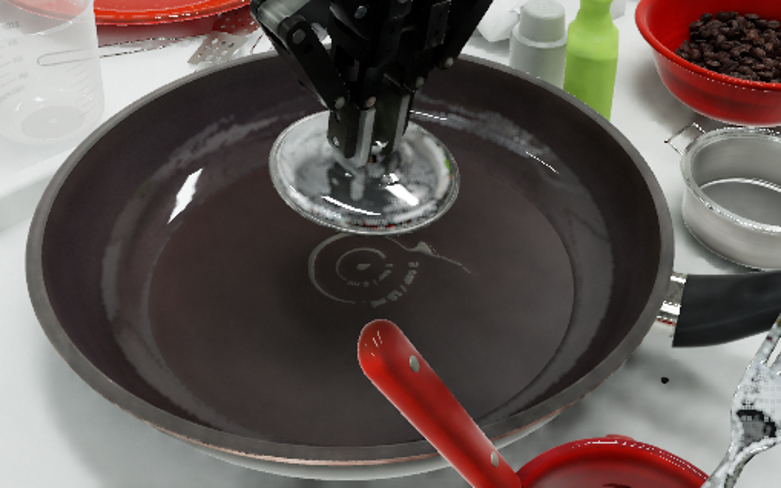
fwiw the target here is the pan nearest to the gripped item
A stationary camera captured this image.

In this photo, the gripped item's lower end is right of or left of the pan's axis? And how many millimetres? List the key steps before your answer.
Bottom at [365, 170], pan at [366, 195]
Gap along the axis ≈ 12.9 mm
Pushed straight in, it lands at [366, 190]
Its miss has a component of 0.5 px right
Scale that way ≈ 1.99 px/mm
Offset = 0.5 / 1.99 = 0.3 mm
So: Right, 0.3 mm
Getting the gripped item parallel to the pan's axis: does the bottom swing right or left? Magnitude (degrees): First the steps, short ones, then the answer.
Bottom at [365, 170]
10 mm back along its center line: [368, 155]
If it were straight, that would be at [365, 154]
The difference has a component of 2.9 px right
At about 2.04 px/mm, that's 2.9 / 2.04 = 1.4 mm
Its back end leans asin(1.4 / 10) = 8° that way, so its bottom points left
So: Right, 8°
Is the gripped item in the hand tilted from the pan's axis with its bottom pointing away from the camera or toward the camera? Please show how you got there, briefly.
If it were straight, the gripped item would be seen about 53° from end-on
It's seen about 49° from end-on
Its back end leans 53 - 49 = 4° toward the camera, so its bottom points away from the camera
So: Away
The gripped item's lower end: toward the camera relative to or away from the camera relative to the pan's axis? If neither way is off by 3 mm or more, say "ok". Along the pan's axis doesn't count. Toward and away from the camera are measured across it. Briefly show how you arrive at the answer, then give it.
Bottom at [365, 170], pan at [366, 195]
Gap along the axis ≈ 12.9 mm
Pushed straight in, it lands at [366, 190]
Its miss has a component of 5.6 px away from the camera
Scale that way ≈ 1.23 px/mm
Offset = 5.6 / 1.23 = 4.6 mm
So: Away
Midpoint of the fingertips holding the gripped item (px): [364, 147]
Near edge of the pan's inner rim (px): [372, 448]
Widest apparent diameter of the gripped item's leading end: 192 px
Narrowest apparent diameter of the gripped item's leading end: 124 px
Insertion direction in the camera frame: [-0.06, 0.79, 0.61]
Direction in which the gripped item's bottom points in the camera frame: [-0.21, 0.74, 0.64]
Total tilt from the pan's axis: 9°
